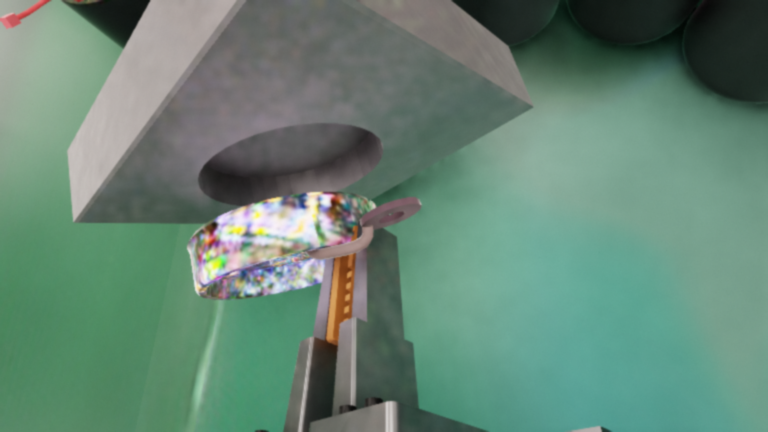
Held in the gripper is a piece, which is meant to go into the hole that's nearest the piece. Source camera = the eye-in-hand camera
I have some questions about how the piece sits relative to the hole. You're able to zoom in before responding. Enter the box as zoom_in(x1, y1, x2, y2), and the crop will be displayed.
zoom_in(120, 0, 530, 410)
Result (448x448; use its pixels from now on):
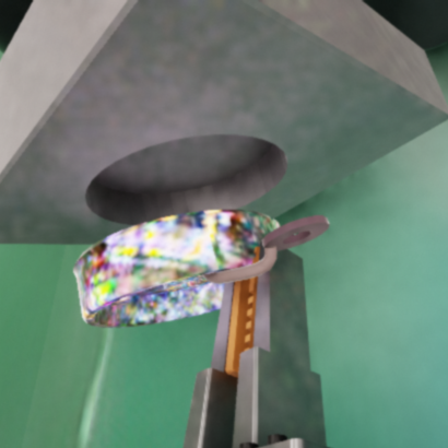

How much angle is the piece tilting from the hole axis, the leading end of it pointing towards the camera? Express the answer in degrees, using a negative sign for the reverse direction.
-1

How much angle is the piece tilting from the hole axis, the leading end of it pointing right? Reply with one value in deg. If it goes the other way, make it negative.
0
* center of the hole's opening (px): (192, 187)
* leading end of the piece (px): (182, 247)
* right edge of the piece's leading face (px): (276, 227)
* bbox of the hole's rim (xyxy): [85, 134, 287, 226]
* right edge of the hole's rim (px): (287, 169)
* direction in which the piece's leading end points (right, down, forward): [-0.26, -0.92, 0.27]
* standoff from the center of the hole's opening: 22.5 mm
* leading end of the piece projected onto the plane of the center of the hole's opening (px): (170, 193)
